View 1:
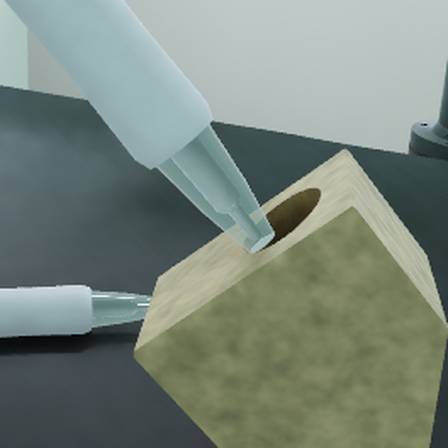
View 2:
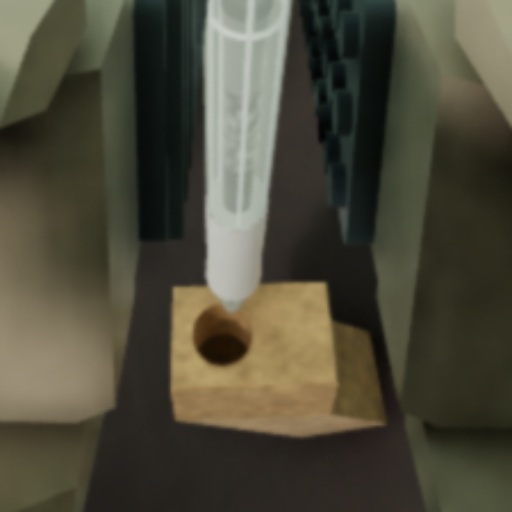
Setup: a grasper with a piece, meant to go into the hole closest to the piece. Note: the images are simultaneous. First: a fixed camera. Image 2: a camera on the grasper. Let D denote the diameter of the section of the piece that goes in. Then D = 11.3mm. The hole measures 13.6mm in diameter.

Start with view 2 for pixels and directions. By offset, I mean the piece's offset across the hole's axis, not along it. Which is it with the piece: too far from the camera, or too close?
Too far from the camera, 6.5 mm.
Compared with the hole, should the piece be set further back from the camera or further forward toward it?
Further forward
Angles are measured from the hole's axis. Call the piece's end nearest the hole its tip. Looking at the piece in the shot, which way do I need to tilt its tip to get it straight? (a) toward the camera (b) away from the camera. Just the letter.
a
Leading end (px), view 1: (262, 243)
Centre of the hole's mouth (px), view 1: (281, 219)
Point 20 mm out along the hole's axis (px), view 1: (191, 107)
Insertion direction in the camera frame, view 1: [0.60, 0.73, 0.31]
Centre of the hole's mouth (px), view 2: (222, 334)
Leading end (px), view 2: (231, 303)
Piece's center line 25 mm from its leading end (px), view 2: (233, 262)
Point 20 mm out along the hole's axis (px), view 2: (221, 297)
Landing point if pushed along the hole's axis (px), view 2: (231, 305)
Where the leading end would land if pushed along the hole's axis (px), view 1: (266, 248)
